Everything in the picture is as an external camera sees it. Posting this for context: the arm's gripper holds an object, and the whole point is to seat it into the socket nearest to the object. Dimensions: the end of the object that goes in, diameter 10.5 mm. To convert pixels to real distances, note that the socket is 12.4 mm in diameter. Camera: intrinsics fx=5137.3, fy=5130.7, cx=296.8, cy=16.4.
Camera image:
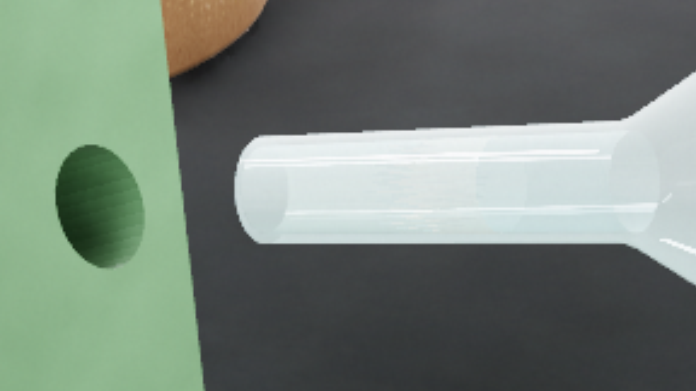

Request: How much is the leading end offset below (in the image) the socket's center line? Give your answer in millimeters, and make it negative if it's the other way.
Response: 2.6

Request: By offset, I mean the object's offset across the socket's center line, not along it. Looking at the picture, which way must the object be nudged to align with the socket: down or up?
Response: Up

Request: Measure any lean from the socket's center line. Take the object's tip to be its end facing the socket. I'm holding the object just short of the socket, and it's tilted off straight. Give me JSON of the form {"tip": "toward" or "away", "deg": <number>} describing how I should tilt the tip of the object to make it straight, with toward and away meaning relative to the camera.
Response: {"tip": "away", "deg": 6}

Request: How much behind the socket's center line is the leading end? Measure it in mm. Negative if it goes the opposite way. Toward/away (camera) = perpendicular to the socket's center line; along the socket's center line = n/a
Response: -1.4

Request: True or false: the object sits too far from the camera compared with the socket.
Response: False

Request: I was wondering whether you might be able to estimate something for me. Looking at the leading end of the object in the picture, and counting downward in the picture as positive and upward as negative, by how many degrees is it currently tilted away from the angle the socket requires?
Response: -12°

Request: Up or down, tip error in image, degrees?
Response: Up 12°
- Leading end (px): (264, 190)
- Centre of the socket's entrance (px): (100, 206)
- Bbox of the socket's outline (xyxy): [55, 144, 144, 269]
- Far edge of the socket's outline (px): (141, 195)
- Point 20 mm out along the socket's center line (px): (250, 165)
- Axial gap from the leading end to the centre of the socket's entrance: 22.2 mm
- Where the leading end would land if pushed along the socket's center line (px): (98, 235)
